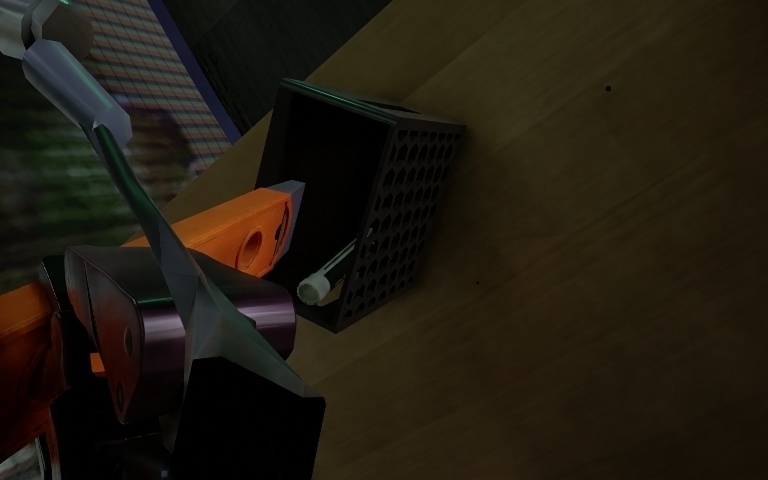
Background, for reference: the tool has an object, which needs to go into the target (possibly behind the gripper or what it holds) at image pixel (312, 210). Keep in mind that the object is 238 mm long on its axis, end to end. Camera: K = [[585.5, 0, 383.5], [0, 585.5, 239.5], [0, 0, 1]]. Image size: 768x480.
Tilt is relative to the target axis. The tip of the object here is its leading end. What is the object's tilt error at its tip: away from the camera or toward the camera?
The tip is off by 8.5° away from the camera.

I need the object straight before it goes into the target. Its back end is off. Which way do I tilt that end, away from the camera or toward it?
Away from the camera.

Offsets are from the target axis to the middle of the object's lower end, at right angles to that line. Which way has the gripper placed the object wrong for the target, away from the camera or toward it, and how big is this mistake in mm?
Away from the camera, 2.7 mm.

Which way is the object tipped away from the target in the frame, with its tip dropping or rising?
rising

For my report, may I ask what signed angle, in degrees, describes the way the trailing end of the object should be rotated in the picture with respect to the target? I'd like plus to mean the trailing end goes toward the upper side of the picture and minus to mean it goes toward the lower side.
+8.9°
